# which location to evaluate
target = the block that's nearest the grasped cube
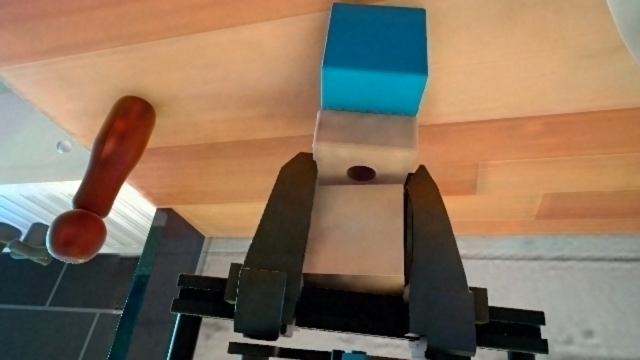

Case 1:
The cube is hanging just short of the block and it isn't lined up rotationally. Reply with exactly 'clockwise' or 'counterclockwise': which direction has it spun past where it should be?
counterclockwise
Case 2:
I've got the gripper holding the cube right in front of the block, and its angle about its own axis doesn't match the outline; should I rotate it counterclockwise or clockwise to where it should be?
Rotate it 11° clockwise.
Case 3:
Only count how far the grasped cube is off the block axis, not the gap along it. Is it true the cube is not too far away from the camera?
No
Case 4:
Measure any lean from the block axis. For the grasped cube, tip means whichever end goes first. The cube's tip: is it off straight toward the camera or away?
Away, by 4°.
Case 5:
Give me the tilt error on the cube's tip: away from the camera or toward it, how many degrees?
Away from the camera, 4°
